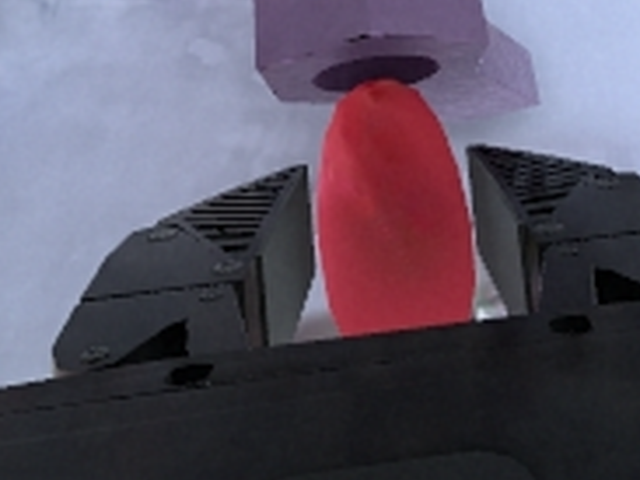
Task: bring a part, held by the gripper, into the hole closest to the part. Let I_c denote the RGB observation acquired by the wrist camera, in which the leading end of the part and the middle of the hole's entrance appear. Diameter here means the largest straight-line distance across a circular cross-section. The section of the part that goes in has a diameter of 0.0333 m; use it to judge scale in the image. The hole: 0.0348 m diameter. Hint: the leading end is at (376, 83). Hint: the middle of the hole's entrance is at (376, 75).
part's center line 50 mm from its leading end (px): (400, 281)
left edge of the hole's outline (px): (312, 83)
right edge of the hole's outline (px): (440, 67)
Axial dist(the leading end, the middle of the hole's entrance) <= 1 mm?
yes
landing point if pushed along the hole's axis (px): (376, 81)
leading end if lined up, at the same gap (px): (376, 77)
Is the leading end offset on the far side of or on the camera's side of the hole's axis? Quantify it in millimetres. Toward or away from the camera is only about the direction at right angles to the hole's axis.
Can't tell exactly from this view: somewhere between 3.0 mm to the far side and 18.0 mm to the far side. I'd look again from closer, or from another side.
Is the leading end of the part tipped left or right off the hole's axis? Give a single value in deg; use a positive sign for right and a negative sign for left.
0
